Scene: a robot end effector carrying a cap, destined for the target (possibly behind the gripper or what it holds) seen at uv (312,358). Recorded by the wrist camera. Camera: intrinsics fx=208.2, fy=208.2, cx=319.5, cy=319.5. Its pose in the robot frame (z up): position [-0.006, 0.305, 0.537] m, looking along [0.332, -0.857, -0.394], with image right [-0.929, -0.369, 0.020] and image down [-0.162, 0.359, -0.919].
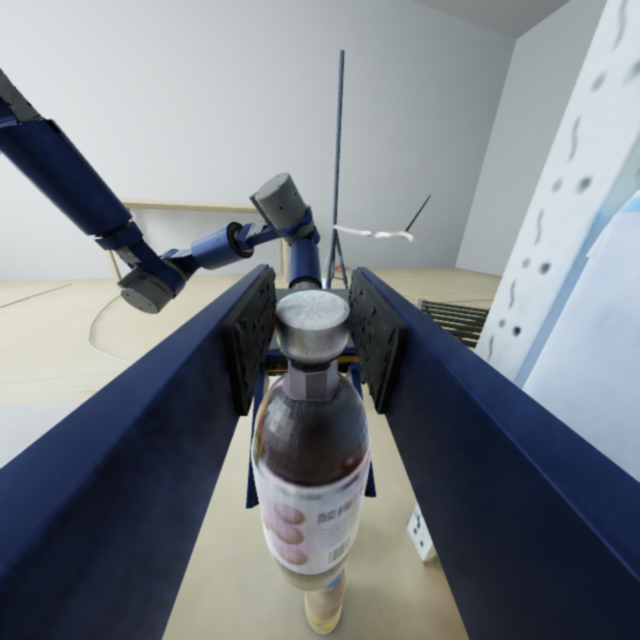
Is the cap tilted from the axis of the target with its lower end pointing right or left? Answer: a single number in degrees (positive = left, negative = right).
0
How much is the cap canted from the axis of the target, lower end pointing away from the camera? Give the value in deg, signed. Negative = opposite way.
+12
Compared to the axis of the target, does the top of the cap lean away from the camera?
no
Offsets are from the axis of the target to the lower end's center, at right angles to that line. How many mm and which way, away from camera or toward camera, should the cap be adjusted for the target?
6 mm away from the camera.
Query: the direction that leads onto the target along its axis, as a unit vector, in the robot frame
[0.00, 0.00, -1.00]
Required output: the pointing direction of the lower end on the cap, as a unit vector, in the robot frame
[0.08, -0.20, -0.98]
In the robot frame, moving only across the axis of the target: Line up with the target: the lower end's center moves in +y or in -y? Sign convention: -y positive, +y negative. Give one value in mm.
+5
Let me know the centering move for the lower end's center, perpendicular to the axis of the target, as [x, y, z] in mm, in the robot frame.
[2.5, -5.3, 0.0]
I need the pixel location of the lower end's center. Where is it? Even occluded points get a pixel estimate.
[312, 339]
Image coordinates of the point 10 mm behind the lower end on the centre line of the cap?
[312, 322]
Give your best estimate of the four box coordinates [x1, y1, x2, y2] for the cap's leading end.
[277, 319, 346, 365]
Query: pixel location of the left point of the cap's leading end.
[278, 339]
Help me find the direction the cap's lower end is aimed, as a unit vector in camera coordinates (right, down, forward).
[-0.02, 0.81, 0.58]
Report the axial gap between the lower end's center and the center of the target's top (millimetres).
15 mm
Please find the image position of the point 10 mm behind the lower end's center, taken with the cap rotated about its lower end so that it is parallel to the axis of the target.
[312, 319]
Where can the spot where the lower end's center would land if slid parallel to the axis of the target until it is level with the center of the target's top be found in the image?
[312, 365]
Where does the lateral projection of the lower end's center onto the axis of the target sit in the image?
[312, 333]
